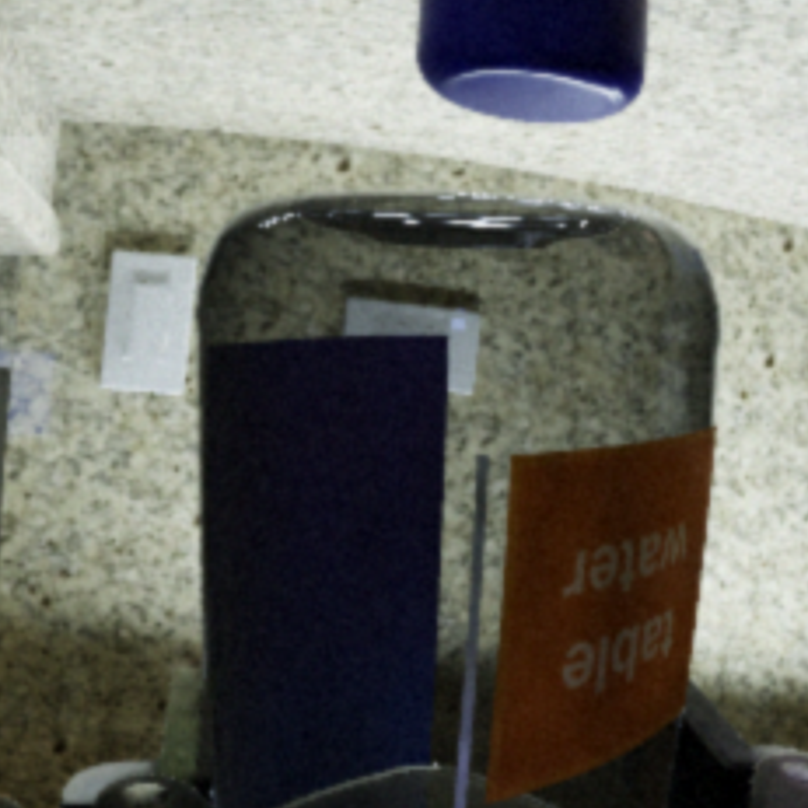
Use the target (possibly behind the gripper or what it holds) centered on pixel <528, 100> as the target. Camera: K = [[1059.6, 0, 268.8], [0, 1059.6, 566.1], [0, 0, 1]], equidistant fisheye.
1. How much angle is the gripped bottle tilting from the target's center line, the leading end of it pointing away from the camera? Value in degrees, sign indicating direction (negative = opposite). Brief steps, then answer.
If it were straight, the gripped bottle would be seen about 78° from end-on
It's seen about 87° from end-on
Its back end leans 87 - 78 = 9° away from the camera, so its leading end points towards the camera
=> -9
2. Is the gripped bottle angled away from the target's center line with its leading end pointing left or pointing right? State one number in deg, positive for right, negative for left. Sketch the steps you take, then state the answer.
Leading end at (463, 202)
50 mm back along its center line: (450, 570)
If it were straight, that would be at (424, 580)
The difference has a component of 24.2 px right
At about 7.38 px/mm, that's 24.2 / 7.38 = 3.3 mm
Its back end leans asin(3.3 / 50) = 4° that way, so its leading end points left
=> -4
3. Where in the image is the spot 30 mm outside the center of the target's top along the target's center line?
(510, 320)
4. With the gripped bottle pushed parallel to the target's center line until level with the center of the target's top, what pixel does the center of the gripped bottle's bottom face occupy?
(471, 93)
